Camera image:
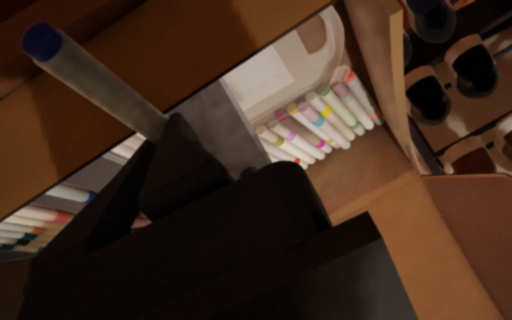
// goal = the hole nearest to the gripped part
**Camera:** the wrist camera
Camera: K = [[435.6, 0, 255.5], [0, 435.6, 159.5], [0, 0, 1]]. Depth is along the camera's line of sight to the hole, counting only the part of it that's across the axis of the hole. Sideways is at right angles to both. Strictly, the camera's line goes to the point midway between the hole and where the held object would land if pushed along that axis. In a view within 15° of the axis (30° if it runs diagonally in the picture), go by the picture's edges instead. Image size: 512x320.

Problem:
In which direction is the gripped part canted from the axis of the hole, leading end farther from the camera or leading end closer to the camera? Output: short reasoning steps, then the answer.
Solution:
If it were straight, the gripped part would be seen about 28° from end-on
It's seen about 27° from end-on
Its rear end leans 28 - 27 = 1° closer to the camera, so its leading end points farther from the camera
Final answer: farther
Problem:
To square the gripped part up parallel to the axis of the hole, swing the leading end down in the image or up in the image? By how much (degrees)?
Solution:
4° up
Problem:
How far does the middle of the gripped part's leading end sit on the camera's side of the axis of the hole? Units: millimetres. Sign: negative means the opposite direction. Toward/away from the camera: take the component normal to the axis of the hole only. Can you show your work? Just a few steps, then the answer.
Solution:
Leading end at (224, 178), hole at (251, 180)
Gap along the axis ≈ 20.1 mm
Pushed straight in, it lands at (239, 186)
Its miss has a component of 7.6 px farther from the camera
Scale that way ≈ 1.65 px/mm
Offset = 7.6 / 1.65 = 4.6 mm
Final answer: -4.6
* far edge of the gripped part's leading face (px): (216, 173)
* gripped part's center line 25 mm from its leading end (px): (204, 163)
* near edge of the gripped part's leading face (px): (231, 182)
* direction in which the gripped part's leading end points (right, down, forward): [0.29, 0.31, 0.91]
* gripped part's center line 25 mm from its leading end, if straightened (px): (200, 166)
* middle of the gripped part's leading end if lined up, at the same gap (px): (236, 171)
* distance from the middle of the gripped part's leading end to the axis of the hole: 7.4 mm
